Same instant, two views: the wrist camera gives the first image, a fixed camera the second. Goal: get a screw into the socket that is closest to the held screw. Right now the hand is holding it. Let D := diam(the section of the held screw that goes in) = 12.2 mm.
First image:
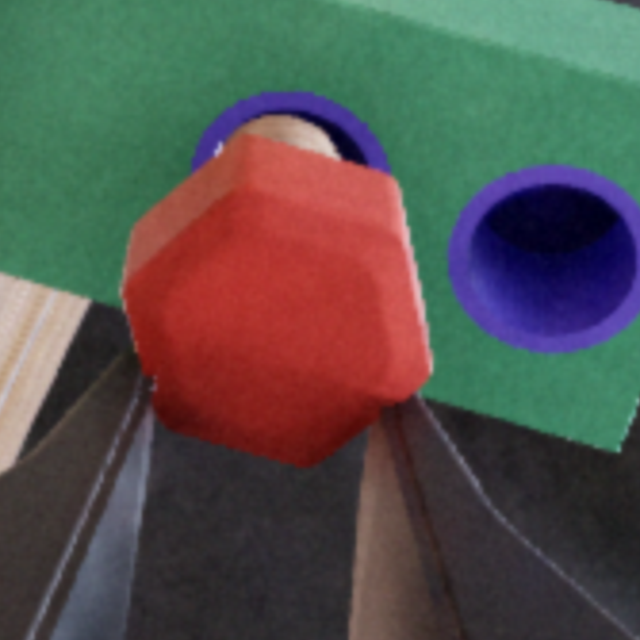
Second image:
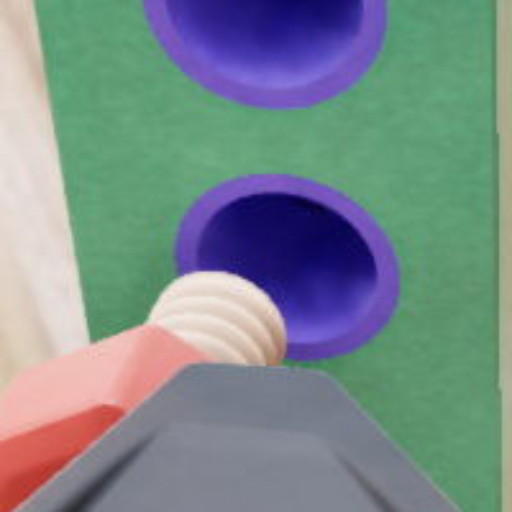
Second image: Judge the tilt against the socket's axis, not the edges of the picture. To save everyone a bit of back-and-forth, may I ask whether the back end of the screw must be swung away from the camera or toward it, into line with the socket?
Away
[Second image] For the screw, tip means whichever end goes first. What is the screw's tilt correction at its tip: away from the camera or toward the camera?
The tip needs 7° toward the camera.
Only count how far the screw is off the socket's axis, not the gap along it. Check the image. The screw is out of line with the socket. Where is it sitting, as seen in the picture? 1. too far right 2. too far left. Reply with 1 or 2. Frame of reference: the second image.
2
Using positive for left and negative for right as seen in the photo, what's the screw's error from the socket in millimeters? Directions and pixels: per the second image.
+4 mm
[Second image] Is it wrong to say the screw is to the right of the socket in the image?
Yes
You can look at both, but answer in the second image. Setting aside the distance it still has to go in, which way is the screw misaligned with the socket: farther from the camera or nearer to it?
Farther
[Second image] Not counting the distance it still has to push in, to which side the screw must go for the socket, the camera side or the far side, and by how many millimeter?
To the camera side, 3 mm.
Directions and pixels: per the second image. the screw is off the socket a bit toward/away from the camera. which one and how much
away, 3 mm
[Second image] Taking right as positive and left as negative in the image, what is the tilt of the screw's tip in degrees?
3°
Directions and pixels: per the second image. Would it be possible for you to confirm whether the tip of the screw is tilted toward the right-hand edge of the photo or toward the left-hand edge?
It is tilted toward the right-hand edge.
